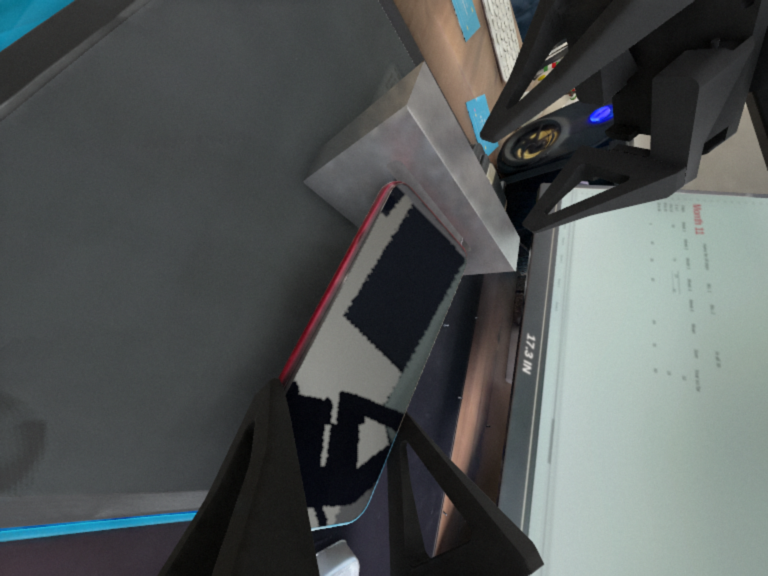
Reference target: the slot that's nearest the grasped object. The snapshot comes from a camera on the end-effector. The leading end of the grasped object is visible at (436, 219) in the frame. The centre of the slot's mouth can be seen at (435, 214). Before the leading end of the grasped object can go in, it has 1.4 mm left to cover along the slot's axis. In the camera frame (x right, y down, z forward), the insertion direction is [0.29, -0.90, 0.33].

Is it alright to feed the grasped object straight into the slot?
No. Swing the grasped object's tail end 8° right and 8° toward the camera, pivoting on its leading end. Move the grasped object 1.4 mm left and 2.5 mm toward the camera. Then push it straight in.
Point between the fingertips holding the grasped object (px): (344, 403)
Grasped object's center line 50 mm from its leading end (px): (401, 297)
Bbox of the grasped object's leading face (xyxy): [398, 180, 465, 250]
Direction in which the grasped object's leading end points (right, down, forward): [0.42, -0.89, 0.18]
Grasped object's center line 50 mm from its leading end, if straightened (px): (415, 298)
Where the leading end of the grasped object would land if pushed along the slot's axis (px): (437, 218)
